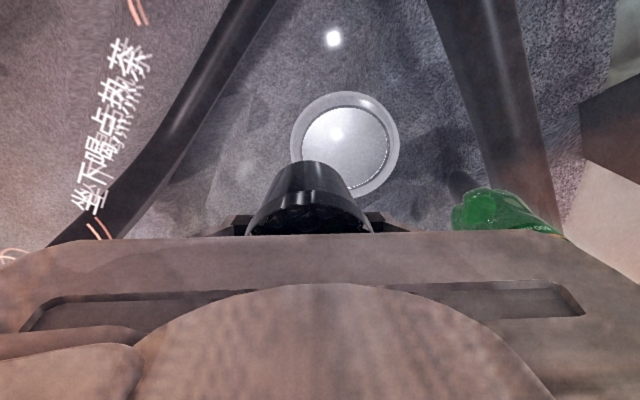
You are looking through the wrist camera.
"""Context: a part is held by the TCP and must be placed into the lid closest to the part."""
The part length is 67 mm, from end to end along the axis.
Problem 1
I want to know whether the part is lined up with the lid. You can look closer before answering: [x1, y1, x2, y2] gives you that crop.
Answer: [110, 60, 420, 370]
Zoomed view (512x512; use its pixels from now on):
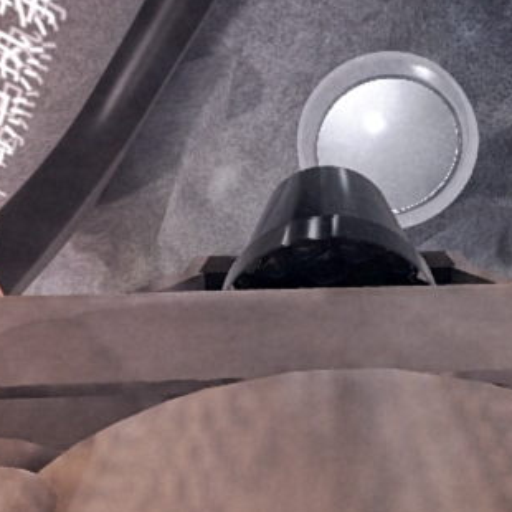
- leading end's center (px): (327, 223)
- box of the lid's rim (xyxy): [310, 72, 466, 221]
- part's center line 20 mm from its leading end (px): (328, 249)
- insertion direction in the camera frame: [-0.03, -0.51, 0.86]
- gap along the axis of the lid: 4.1 mm
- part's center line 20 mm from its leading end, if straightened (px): (327, 250)
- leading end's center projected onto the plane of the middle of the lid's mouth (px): (327, 218)
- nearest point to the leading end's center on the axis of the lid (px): (389, 157)
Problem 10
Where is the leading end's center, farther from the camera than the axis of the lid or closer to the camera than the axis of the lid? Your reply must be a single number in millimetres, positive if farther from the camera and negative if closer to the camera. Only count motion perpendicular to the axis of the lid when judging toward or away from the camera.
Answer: 24.9
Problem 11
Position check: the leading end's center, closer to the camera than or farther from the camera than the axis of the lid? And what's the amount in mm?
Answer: 24.9 mm farther
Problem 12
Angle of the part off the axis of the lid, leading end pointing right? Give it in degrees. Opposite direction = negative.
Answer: -1
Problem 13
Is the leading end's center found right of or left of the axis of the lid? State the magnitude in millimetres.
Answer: 26.9 mm left
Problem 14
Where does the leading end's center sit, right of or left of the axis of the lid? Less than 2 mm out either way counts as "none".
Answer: left
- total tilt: 1 deg
